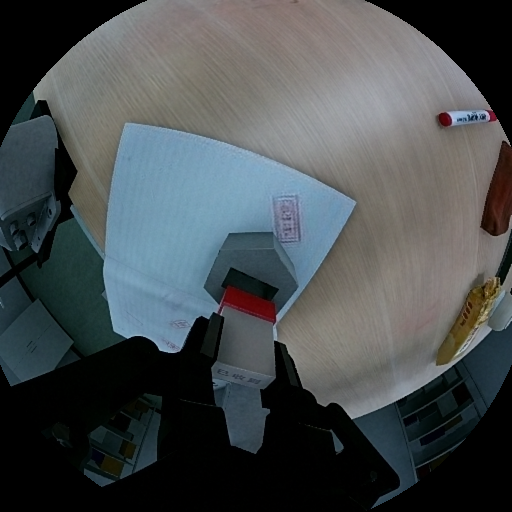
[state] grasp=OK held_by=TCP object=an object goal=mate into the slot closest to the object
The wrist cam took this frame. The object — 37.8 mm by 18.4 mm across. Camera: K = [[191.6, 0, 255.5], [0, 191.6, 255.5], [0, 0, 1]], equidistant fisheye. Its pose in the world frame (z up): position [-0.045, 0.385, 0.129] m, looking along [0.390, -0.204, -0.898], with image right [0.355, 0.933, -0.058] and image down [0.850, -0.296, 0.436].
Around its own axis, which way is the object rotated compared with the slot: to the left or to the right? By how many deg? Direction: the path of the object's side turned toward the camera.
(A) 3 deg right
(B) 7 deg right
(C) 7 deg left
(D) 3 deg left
D
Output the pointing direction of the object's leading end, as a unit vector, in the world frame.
[0.07, -0.06, -1.00]
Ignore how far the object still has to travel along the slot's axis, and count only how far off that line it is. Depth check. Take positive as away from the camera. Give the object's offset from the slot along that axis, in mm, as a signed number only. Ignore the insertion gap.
+12
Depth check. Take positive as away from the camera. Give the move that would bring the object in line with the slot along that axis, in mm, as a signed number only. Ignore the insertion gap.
-12
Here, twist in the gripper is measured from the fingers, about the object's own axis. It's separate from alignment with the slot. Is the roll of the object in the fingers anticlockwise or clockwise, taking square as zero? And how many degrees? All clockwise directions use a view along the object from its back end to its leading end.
7 deg anticlockwise
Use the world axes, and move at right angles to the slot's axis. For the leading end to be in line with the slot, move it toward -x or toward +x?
-x
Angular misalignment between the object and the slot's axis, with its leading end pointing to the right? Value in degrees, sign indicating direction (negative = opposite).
-1
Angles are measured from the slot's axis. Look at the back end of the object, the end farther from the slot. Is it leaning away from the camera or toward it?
Toward it
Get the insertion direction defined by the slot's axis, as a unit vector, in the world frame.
[0.00, 0.00, -1.00]
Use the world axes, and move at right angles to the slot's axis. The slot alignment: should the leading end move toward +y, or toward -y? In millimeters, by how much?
6 mm +y
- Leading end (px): (247, 303)
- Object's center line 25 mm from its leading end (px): (244, 325)
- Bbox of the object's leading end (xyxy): [220, 284, 275, 320]
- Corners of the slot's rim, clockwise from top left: (230, 266), (279, 289), (266, 306), (220, 286)
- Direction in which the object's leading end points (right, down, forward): [0.03, -0.36, 0.93]
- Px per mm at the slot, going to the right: 1.4
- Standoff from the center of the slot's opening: 3 mm
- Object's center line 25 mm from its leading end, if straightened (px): (243, 327)
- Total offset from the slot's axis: 12 mm
